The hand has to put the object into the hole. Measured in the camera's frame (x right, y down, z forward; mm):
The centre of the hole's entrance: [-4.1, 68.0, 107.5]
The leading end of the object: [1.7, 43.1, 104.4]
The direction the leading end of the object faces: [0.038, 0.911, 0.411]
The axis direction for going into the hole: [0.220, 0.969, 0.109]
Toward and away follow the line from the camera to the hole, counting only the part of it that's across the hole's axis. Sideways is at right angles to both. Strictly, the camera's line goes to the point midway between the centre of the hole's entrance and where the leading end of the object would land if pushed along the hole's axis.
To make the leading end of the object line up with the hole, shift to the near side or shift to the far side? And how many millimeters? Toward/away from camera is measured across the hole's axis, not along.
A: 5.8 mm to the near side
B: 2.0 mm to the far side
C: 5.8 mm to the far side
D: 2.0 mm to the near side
B

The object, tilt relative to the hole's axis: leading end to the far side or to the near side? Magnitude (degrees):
far side, 19°

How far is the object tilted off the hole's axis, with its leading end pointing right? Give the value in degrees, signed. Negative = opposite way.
-7

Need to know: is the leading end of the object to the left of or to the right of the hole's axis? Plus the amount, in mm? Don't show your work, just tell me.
right, 11.0 mm
